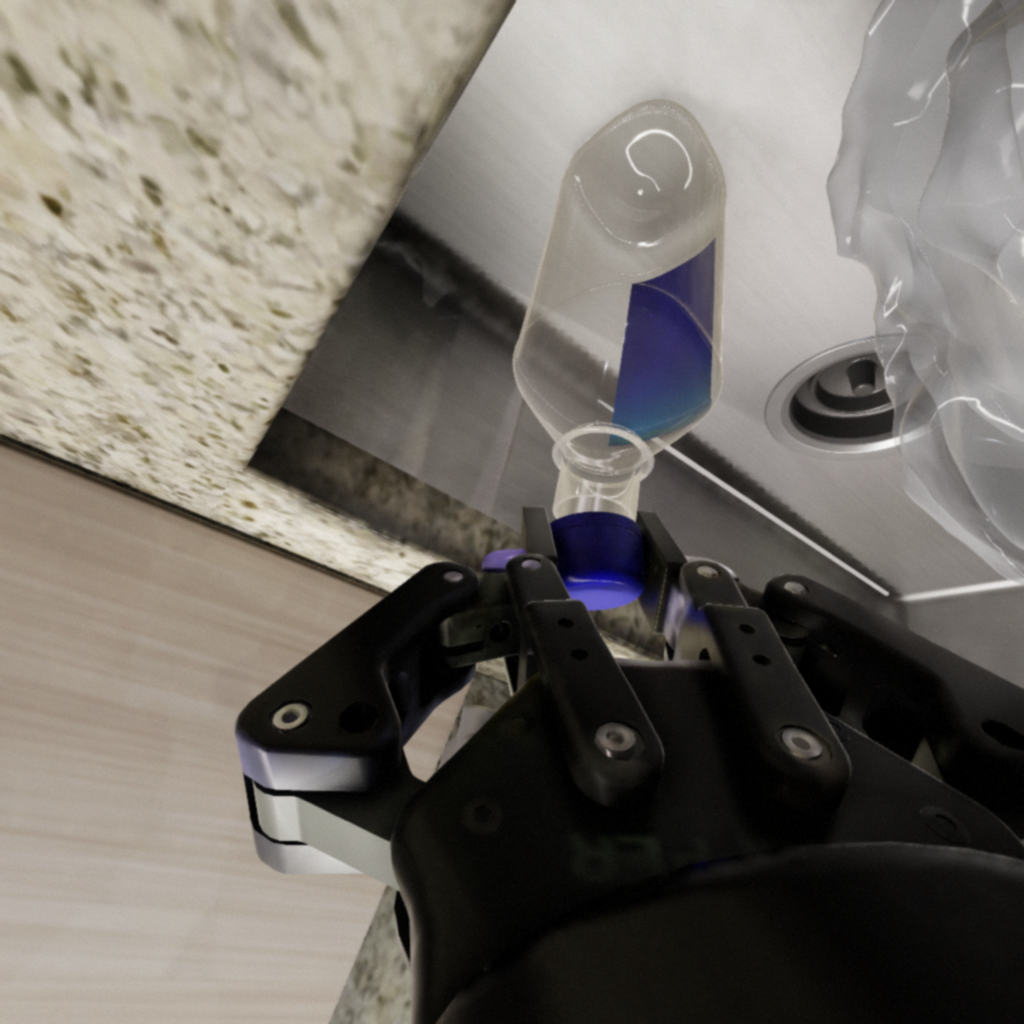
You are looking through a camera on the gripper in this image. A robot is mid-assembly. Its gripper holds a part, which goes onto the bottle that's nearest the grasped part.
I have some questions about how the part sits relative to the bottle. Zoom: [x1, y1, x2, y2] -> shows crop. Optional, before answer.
[510, 470, 670, 630]
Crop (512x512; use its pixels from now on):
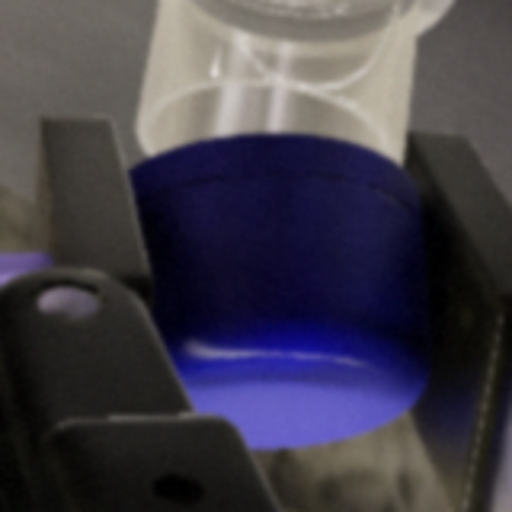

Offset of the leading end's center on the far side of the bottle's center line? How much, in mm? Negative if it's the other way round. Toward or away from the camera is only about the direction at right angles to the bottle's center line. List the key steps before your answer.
Leading end at (257, 207), bottle at (267, 145)
Gap along the axis ≈ 4.9 mm
Pushed straight on, it lands at (264, 162)
Its miss has a component of 17.4 px farther from the camera
Scale that way ≈ 5.09 px/mm
Offset = 17.4 / 5.09 = 3.4 mm
So: +3.4

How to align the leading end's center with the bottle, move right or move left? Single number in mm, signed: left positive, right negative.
0.0

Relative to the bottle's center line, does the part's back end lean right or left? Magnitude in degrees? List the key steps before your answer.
Leading end at (257, 207)
10 mm back along its center line: (264, 304)
If it were straight, that would be at (243, 302)
The difference has a component of 20.6 px right
At about 10.97 px/mm, that's 20.6 / 10.97 = 1.9 mm
Its back end leans asin(1.9 / 10) = 11° that way, so its leading end points left
So: Right, 11°

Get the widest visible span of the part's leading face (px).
318 px

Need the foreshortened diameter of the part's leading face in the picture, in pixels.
141 px

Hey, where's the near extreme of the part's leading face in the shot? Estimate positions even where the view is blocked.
(269, 130)

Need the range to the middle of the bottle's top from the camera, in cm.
16.4 cm

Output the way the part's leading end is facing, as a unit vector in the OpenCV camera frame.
[0.01, -0.87, 0.49]

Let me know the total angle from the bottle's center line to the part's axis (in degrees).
11°
